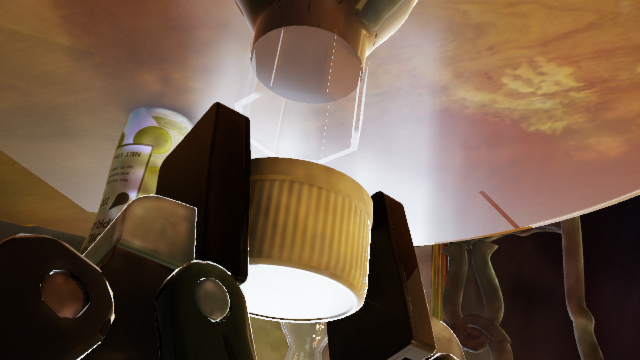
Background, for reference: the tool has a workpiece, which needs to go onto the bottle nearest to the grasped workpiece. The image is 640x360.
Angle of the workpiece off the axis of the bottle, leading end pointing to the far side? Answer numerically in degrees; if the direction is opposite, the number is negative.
0
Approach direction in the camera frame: [0.12, -0.85, 0.51]

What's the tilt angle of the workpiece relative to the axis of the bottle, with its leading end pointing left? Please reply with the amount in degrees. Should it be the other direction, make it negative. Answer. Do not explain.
1
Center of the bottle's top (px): [296, 127]
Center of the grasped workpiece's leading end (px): [290, 202]
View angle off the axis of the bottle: 55°
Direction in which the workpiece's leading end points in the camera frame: [0.10, -0.85, 0.51]
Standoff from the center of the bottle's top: 15 mm
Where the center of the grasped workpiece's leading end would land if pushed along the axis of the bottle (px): [300, 139]
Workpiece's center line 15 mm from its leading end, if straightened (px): [279, 271]

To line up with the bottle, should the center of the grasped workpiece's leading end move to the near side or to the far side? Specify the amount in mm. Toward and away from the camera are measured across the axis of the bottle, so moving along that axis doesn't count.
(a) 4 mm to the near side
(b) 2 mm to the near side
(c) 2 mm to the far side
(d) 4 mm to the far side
a
